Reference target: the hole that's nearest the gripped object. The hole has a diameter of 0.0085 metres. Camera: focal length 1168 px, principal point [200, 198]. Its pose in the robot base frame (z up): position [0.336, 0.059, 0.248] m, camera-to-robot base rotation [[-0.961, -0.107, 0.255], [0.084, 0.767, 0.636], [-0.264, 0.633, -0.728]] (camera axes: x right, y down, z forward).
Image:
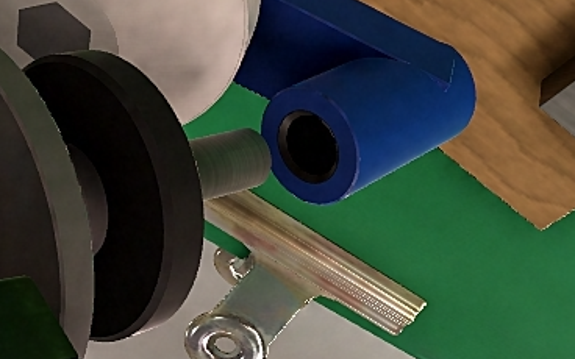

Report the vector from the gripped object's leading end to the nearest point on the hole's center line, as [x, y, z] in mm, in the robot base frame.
[-3.1, -0.1, 1.4]
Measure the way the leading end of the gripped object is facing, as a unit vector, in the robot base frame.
[-0.50, 0.34, -0.80]
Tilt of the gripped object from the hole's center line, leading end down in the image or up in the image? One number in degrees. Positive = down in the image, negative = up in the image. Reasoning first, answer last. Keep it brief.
Leading end at [253, 156]
30 mm back along its center line: [76, 200]
If it were straight, that would be at [91, 240]
The difference has a component of 42.5 px up in the image
At about 8.6 px/mm, that's 42.5 / 8.6 = 4.9 mm
Its tail end leans asin(4.9 / 30) = 9° that way, so its leading end points down in the image
Answer: +9
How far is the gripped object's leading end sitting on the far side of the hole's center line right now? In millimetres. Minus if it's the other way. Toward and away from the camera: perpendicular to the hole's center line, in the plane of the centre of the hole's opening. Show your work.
Leading end at [253, 156], hole at [307, 146]
Gap along the axis ≈ 7.6 mm
Pushed straight in, it lands at [287, 138]
Its miss has a component of 13.9 px farther from the camera
Scale that way ≈ 5.41 px/mm
Offset = 13.9 / 5.41 = 2.6 mm
Answer: +2.6
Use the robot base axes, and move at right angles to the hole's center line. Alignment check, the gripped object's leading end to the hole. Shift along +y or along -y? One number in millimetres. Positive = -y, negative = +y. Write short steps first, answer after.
Move down in the image ≈ 2.2 mm, along [-0.54, 0.72, 0.44]
Move farther from the camera ≈ -2.6 mm, along [0.73, 0.66, -0.19]
y: 2.2 × 0.72 + -2.6 × 0.66 = -0.1 mm
Answer: +0.1
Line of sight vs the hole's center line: 42°
